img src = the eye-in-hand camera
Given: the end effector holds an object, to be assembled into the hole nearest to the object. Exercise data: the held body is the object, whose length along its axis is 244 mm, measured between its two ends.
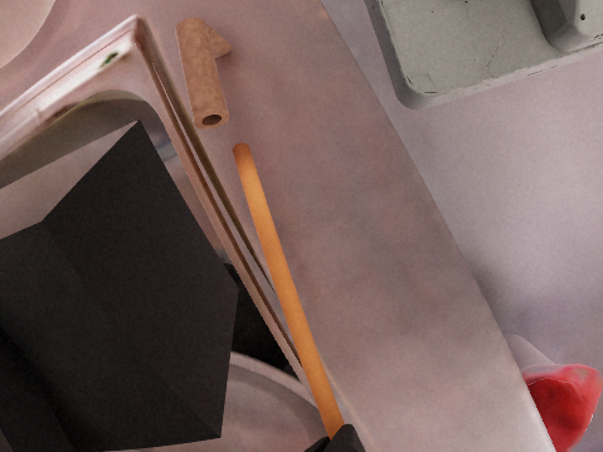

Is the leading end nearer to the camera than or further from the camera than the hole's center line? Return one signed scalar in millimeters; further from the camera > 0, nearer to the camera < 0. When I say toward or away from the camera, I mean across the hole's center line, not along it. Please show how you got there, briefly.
Leading end at [239, 145], hole at [211, 120]
Gap along the axis ≈ 7.9 mm
Pushed straight in, it lands at [234, 128]
Its miss has a component of 14.0 px further from the camera
Scale that way ≈ 1.22 px/mm
Offset = 14.0 / 1.22 = 11.5 mm
So: 11.5
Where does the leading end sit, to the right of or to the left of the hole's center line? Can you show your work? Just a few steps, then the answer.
Leading end at [239, 145], hole at [211, 120]
Gap along the axis ≈ 7.9 mm
Pushed straight in, it lands at [234, 128]
Its miss has a component of 20.4 px to the right
Scale that way ≈ 2.54 px/mm
Offset = 20.4 / 2.54 = 8.0 mm
So: right
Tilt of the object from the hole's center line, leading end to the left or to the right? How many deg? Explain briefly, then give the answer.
Leading end at [239, 145]
50 mm back along its center line: [278, 266]
If it were straight, that would be at [275, 267]
The difference has a component of 2.9 px to the right
At about 2.78 px/mm, that's 2.9 / 2.78 = 1.0 mm
Its tail end leans asin(1.0 / 50) = 1° that way, so its leading end points to the left
So: 1° left
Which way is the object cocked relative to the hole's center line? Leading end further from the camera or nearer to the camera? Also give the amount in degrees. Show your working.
If it were straight, the object would be seen about 65° from end-on
It's seen about 66° from end-on
Its tail end leans 66 - 65 = 1° further from the camera, so its leading end points nearer to the camera
So: 1° nearer
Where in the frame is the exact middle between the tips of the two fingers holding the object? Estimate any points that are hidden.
[343, 443]
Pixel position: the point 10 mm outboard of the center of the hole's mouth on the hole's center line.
[217, 143]
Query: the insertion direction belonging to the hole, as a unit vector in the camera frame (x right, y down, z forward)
[-0.31, -0.85, 0.44]
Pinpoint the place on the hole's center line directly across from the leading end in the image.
[216, 138]
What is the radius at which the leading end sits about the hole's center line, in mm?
14.1
